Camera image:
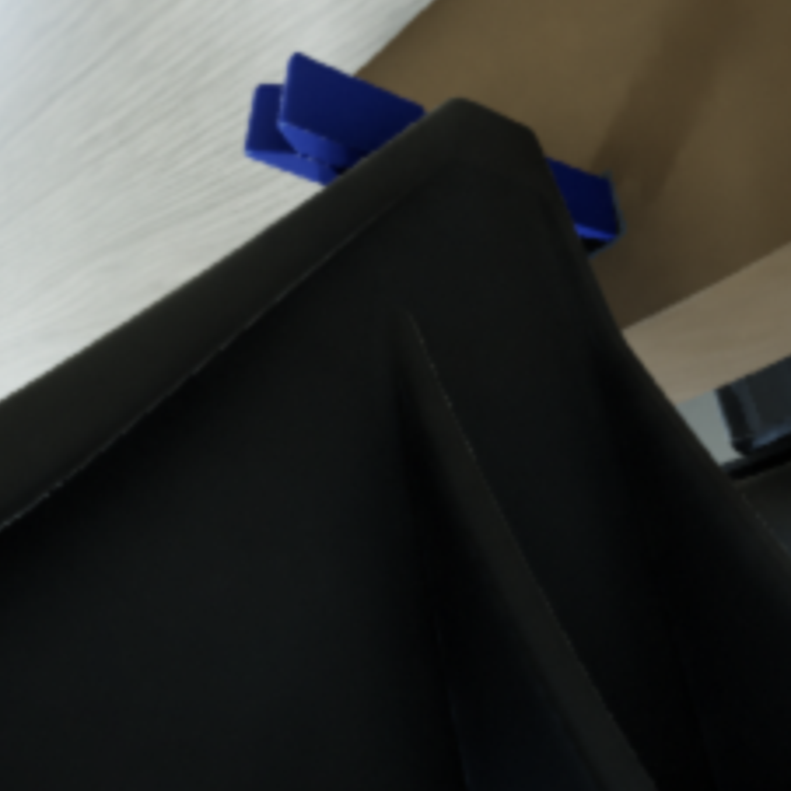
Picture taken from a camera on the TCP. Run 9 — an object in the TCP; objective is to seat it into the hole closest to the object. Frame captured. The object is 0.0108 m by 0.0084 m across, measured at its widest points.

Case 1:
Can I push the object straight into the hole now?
Not yet. Turn the object 9 deg anticlockwise, as seen from its rear end. Shift the object 2.2 mm away from the viewer. Then guide it straight in.
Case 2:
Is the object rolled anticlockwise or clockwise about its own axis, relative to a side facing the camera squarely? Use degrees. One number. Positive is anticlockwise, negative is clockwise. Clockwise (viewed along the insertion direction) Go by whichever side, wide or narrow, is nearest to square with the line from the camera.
32
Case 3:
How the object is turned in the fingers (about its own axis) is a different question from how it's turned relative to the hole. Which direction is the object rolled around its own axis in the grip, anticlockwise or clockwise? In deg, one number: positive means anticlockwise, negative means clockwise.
-10
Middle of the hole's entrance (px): (580, 223)
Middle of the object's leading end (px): (583, 221)
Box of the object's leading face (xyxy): [550, 180, 619, 261]
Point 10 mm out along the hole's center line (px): (526, 207)
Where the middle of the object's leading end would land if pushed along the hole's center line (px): (592, 224)
